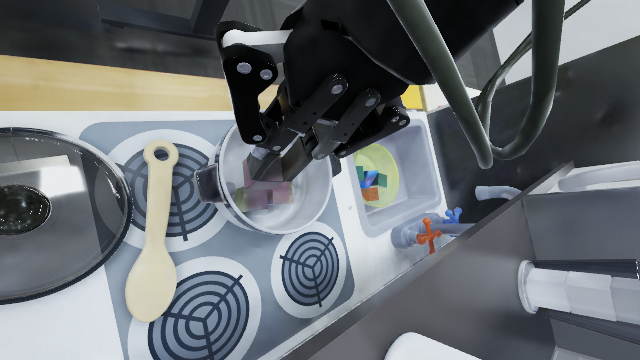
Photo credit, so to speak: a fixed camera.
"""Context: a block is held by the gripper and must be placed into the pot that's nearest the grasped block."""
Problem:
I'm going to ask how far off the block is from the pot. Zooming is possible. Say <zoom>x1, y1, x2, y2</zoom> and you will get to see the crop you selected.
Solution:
<zoom>40, 0, 400, 360</zoom>
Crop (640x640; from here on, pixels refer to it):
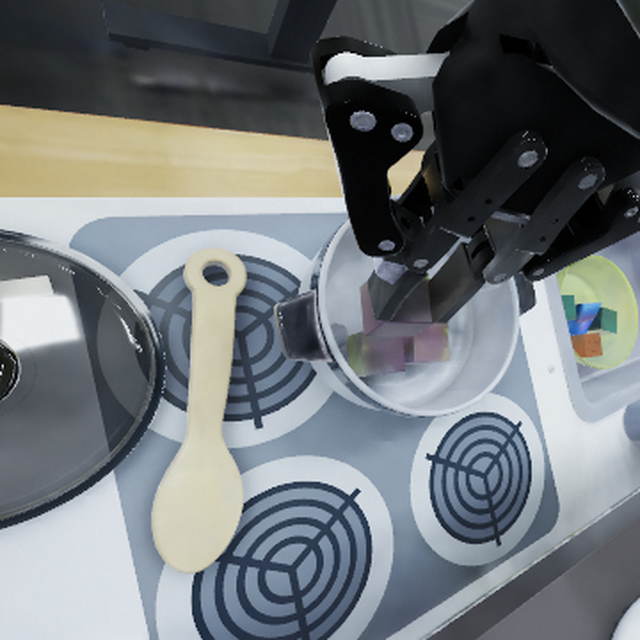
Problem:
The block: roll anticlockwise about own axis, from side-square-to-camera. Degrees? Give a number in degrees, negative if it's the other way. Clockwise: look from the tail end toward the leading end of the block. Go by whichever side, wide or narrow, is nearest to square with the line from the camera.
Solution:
-35
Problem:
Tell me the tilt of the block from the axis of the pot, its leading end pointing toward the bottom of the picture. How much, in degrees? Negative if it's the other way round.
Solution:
+8
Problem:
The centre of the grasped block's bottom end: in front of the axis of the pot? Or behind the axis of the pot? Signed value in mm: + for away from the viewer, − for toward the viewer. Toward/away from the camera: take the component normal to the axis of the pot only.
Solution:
-32
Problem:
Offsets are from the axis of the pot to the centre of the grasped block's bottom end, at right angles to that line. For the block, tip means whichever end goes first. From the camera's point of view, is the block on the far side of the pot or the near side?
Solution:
The near side
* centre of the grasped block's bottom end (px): (385, 312)
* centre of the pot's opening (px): (434, 302)
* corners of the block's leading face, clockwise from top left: (359, 287), (406, 290), (411, 336), (363, 336)
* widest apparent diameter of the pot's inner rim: 216 px
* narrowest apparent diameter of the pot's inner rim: 185 px
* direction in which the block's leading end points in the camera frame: [-0.59, 0.28, 0.76]
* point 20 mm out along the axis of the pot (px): (453, 295)
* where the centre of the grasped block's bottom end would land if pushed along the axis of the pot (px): (381, 314)
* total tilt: 8 degrees
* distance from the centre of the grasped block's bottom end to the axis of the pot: 32 mm
